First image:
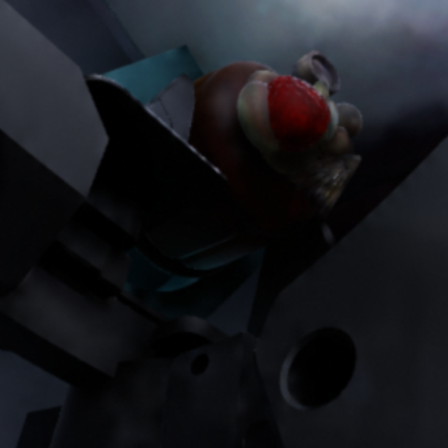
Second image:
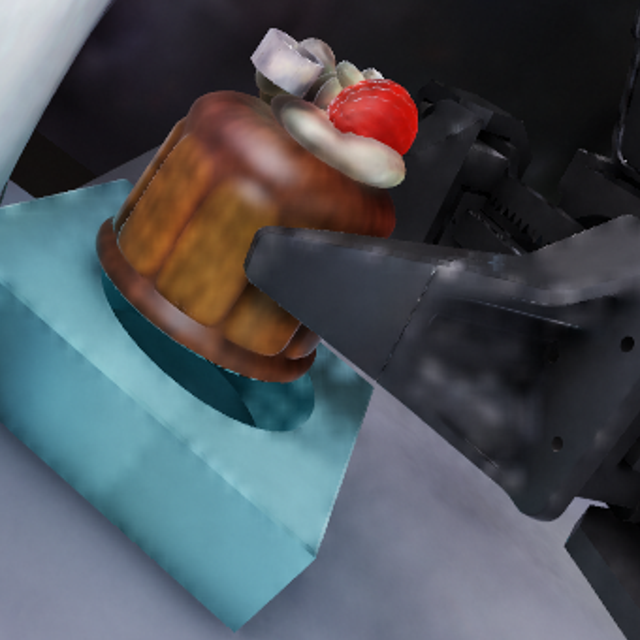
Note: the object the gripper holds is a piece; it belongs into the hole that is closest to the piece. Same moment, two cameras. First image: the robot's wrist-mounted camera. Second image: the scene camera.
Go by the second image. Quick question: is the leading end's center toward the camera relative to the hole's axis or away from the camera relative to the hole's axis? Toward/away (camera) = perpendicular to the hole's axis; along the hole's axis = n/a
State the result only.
away
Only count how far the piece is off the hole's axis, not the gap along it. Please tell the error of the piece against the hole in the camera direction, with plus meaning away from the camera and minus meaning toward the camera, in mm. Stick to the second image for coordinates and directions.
+2.1 mm
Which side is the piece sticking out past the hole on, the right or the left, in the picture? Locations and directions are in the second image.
left
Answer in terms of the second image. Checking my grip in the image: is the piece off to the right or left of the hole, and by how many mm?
Left, 6.7 mm
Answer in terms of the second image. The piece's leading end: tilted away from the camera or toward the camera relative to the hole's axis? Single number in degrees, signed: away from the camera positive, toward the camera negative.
-1
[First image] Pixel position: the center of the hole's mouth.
(157, 196)
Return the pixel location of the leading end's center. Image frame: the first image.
(179, 188)
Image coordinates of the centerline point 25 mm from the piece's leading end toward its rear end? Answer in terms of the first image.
(232, 163)
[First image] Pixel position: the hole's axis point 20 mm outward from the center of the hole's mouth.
(193, 179)
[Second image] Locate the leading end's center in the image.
(203, 299)
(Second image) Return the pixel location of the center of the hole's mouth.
(212, 330)
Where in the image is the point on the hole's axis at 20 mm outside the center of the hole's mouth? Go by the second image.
(259, 272)
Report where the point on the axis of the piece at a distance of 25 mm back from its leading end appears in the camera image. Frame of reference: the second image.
(256, 218)
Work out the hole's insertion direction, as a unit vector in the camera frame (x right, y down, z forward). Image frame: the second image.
[-0.55, 0.71, 0.43]
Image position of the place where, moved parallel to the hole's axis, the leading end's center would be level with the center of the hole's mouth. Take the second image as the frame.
(193, 311)
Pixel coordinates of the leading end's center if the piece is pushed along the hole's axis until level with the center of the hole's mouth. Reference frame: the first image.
(172, 192)
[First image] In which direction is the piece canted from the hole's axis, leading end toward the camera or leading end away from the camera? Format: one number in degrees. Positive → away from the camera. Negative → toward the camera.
-4
